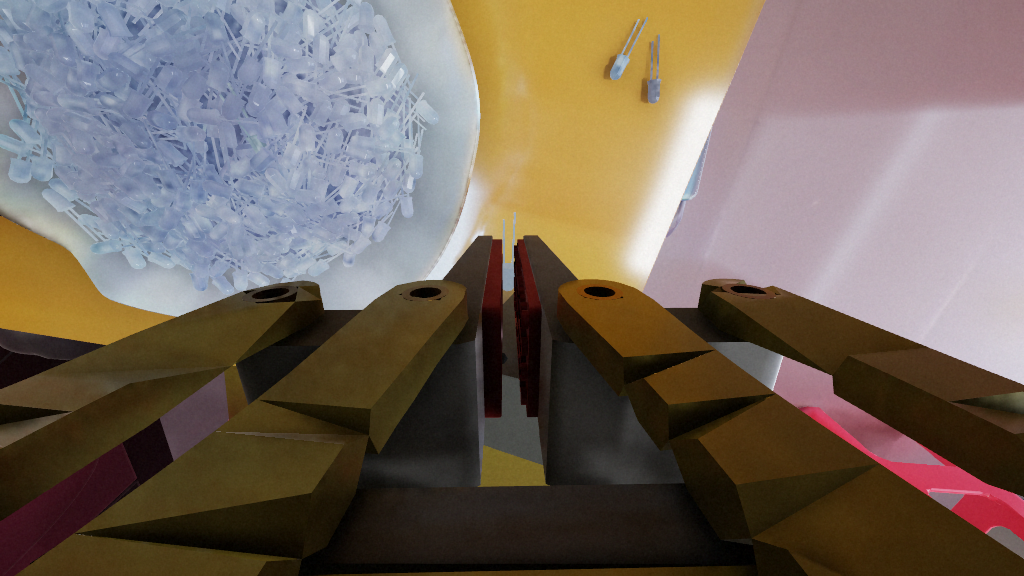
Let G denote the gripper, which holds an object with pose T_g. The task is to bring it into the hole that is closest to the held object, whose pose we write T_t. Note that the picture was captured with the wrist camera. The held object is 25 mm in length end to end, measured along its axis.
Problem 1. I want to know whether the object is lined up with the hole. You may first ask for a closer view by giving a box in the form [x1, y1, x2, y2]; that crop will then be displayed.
[450, 190, 700, 440]
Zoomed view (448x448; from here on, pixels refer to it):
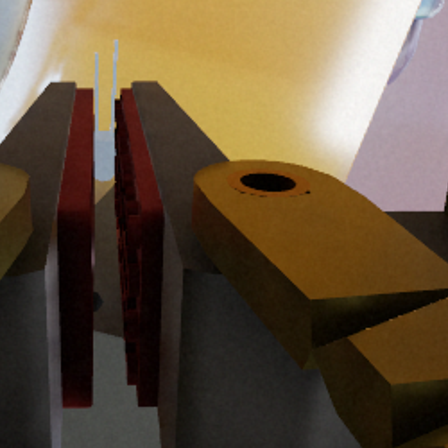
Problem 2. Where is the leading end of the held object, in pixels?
(102,180)
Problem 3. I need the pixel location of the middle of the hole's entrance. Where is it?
(81,301)
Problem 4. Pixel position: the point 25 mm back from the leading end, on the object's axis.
(107,41)
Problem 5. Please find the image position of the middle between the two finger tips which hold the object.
(104,149)
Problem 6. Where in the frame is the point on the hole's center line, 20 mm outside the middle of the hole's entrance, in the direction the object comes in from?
(81,214)
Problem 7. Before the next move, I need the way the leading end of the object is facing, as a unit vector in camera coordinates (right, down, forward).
[-0.03, 0.92, 0.40]
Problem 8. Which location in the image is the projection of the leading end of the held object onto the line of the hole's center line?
(81,169)
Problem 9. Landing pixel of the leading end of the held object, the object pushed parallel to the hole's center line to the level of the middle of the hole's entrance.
(100,315)
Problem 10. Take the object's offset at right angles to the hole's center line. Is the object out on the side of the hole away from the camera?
No
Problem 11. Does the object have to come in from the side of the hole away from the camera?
No
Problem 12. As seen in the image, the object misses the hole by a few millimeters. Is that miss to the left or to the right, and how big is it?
To the right, 4 mm
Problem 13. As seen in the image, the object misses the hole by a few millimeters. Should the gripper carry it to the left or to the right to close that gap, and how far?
To the left, 4 mm
